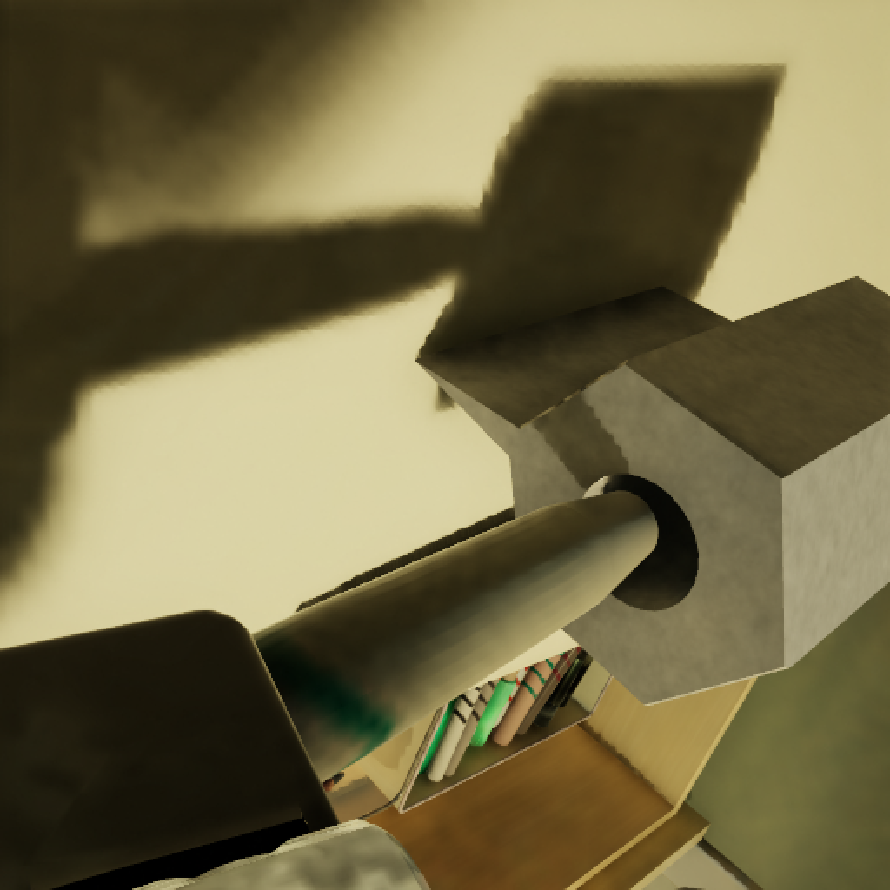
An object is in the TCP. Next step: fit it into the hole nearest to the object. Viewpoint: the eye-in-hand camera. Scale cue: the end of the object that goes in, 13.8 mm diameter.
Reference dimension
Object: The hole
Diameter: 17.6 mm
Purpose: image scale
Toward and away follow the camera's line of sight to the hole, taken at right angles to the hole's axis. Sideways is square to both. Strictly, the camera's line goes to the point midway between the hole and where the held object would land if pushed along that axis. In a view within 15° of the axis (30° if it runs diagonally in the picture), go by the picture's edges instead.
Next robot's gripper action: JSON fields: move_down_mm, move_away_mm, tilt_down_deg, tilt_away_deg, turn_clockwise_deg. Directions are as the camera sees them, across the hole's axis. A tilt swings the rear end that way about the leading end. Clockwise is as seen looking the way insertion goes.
{"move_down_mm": 2.3, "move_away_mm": 2.4, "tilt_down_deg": 1, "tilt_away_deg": -1, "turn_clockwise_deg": 0}

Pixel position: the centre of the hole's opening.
[634, 542]

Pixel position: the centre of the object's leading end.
[629, 523]

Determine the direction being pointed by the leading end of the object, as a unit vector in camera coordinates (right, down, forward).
[0.70, -0.26, 0.66]

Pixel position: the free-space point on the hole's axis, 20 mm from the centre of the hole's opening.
[530, 602]

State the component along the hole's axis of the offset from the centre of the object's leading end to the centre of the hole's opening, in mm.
1.8

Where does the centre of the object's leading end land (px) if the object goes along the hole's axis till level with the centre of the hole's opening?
[638, 519]

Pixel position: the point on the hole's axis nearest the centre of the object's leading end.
[626, 547]
